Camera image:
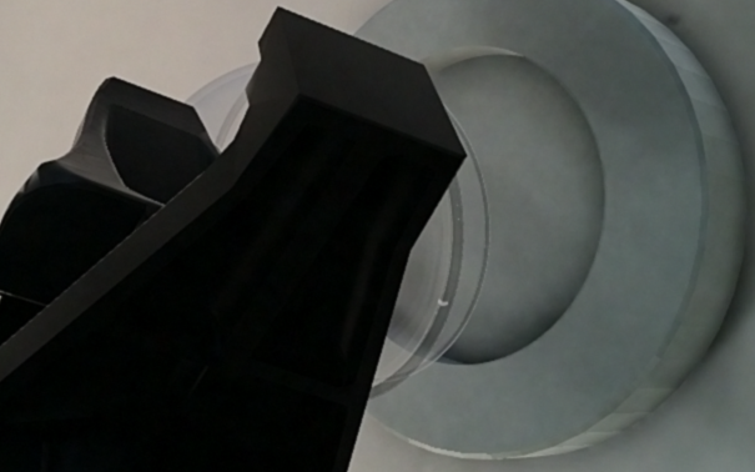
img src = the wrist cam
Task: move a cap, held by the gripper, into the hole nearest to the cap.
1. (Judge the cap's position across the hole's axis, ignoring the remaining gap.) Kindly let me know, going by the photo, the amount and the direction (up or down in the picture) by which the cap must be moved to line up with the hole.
Up, 10 mm

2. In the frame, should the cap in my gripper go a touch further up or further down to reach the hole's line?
up

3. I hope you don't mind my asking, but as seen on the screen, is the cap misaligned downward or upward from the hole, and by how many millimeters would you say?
Downward, 10 mm

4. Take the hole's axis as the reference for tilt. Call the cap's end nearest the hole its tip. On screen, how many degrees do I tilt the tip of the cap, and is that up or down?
6.5°, down

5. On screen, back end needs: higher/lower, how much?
Higher, 6.5°

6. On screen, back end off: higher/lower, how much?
Lower, 6.5°

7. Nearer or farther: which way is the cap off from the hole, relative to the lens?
Farther

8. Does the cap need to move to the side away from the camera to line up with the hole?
No
